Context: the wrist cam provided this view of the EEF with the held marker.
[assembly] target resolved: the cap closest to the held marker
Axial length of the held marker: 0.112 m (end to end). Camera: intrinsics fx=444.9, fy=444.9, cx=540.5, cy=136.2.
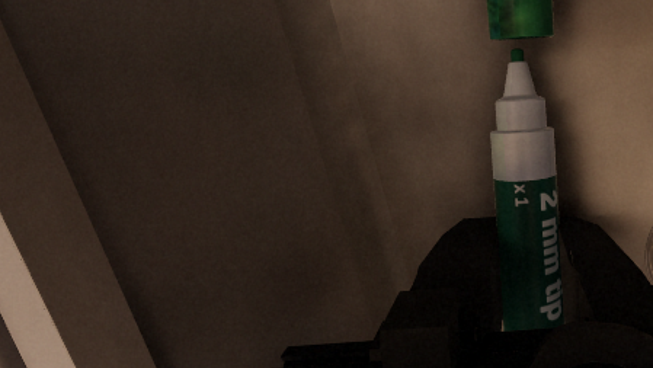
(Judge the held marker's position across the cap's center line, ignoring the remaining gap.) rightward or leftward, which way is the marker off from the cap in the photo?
leftward
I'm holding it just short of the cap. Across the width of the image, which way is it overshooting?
To the left.
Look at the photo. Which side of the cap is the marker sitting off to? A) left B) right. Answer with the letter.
A
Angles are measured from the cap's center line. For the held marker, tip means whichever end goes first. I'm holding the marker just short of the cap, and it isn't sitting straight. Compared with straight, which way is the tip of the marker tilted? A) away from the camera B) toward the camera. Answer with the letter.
A
